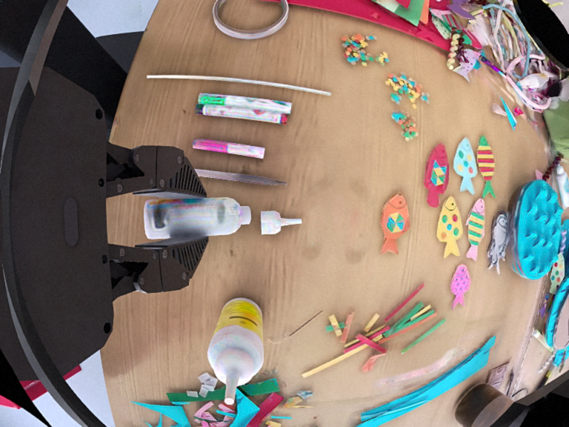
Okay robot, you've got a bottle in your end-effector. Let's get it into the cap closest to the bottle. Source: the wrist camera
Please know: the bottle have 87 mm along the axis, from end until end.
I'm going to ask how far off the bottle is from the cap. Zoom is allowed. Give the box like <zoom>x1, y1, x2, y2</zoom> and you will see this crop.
<zoom>190, 140, 290, 240</zoom>
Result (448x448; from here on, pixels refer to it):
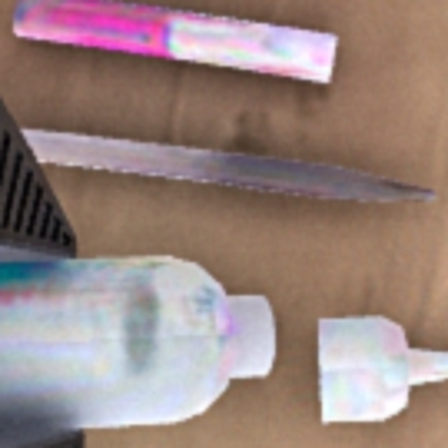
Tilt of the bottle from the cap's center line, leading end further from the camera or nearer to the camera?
Further
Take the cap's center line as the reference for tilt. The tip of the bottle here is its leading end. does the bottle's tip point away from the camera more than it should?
yes
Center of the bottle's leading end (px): (261, 335)
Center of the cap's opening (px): (320, 370)
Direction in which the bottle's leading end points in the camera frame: [0.90, -0.04, 0.44]
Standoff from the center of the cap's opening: 11.0 mm
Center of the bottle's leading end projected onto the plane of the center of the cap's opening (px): (318, 332)
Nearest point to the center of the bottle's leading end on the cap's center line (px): (263, 372)
